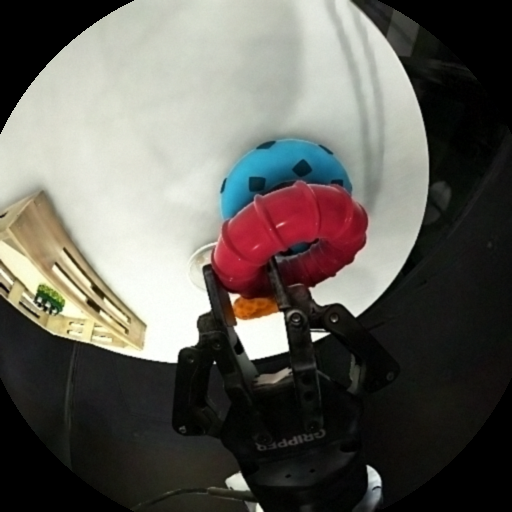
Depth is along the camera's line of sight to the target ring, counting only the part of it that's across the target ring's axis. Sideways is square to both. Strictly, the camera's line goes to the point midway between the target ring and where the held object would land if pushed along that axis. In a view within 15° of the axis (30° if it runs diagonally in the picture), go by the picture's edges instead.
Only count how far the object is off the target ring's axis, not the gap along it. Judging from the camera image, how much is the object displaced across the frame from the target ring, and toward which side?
8.3 mm toward the left
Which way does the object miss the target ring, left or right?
left
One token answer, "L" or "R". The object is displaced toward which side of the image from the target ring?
L
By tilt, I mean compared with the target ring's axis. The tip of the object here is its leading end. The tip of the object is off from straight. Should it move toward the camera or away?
away
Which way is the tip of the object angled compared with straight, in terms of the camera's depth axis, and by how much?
Toward the camera, 11.0°
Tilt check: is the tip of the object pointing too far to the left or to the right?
left
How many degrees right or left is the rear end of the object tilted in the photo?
4.5° right.
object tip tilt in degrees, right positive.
-4.5
